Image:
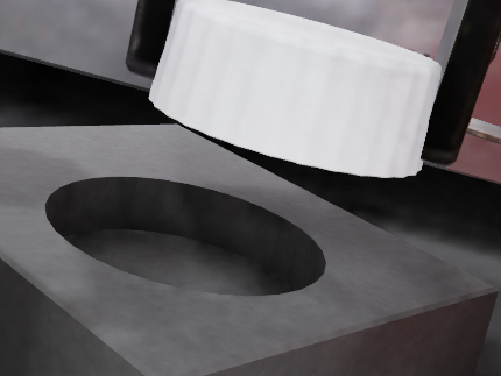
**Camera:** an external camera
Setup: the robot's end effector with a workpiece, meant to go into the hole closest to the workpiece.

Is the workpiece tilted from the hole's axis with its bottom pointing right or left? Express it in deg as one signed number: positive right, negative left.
-1
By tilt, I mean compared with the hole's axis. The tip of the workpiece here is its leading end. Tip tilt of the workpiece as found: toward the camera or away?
As found, the tip is tilted 3° toward the camera.
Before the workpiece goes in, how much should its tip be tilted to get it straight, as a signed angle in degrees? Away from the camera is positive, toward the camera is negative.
+3°
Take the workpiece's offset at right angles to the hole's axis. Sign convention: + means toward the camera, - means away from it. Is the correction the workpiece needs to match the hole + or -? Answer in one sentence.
The correction is +.
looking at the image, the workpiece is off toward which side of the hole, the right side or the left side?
the right side
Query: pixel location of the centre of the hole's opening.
(187, 229)
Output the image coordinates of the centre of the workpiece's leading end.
(284, 130)
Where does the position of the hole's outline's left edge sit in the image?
(49, 195)
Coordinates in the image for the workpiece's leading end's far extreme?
(285, 107)
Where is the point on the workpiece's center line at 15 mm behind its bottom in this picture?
(305, 52)
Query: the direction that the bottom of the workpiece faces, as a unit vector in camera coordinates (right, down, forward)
[-0.25, 0.96, 0.10]
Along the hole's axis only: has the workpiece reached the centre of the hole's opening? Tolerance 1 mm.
no
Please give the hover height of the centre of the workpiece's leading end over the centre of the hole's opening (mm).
21.7 mm
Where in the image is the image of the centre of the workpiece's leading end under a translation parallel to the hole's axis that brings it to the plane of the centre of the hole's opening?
(257, 239)
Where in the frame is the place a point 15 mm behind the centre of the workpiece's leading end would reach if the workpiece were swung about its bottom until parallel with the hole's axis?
(303, 52)
